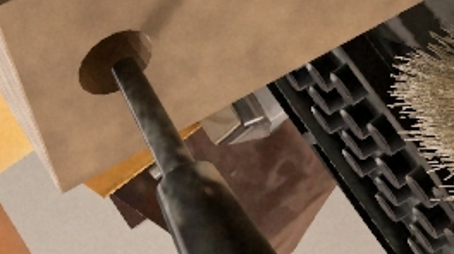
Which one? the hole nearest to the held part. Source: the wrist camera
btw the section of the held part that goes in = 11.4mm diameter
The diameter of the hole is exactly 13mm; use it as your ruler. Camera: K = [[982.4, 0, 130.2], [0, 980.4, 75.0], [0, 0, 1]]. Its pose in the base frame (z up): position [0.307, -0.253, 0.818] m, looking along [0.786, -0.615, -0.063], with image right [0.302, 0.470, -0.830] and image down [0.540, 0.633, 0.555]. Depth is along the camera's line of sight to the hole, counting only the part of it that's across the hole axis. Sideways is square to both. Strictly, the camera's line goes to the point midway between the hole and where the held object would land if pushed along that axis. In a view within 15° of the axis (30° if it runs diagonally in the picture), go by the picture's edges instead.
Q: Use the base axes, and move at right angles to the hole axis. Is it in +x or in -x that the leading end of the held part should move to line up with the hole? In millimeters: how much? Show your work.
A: Move right ≈ -0.7 mm, along [-0.08, 0.00, -1.00]
Move away from the camera ≈ -0.9 mm, along [1.00, 0.00, -0.08]
x: -0.7 × -0.08 + -0.9 × 1.0 = -0.8 mm
=> -x, 0.8 mm

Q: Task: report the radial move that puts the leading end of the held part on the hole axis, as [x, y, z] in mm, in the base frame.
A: [-0.9, 0.0, 0.8]

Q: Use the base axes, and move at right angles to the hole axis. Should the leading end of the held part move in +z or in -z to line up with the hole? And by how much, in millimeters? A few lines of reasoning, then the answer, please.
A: Move right ≈ -0.7 mm, along [-0.08, 0.00, -1.00]
Move away from the camera ≈ -0.9 mm, along [1.00, 0.00, -0.08]
z: -0.7 × -1.0 + -0.9 × -0.08 = 0.8 mm
=> +z, 0.8 mm

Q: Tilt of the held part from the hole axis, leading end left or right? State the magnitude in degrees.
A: right, 7°

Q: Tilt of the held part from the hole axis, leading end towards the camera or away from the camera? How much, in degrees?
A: towards, 1°

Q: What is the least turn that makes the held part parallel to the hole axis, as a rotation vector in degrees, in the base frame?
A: [-7, 0, 1]
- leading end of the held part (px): (124, 66)
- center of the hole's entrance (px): (115, 63)
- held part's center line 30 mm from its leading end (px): (207, 221)
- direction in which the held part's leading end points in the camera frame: [-0.38, -0.71, 0.60]
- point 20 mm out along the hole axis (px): (180, 151)

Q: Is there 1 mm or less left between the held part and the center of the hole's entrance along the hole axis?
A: yes
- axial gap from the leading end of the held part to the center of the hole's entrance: 0.9 mm
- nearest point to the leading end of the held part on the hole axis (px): (118, 66)
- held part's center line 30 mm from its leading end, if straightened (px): (227, 205)
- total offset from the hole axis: 1.2 mm
